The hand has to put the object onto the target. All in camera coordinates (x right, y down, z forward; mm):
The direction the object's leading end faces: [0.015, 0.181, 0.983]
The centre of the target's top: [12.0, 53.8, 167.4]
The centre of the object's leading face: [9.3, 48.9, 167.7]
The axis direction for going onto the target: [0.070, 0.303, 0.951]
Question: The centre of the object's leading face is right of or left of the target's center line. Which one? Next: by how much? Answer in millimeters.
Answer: left, 2.6 mm

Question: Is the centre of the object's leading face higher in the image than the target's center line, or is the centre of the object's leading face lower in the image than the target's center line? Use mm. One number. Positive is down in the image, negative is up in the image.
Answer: -4.8

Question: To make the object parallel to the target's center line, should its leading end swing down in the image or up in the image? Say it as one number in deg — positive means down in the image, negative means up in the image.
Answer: +7

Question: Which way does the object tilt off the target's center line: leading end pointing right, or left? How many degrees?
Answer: left, 3°
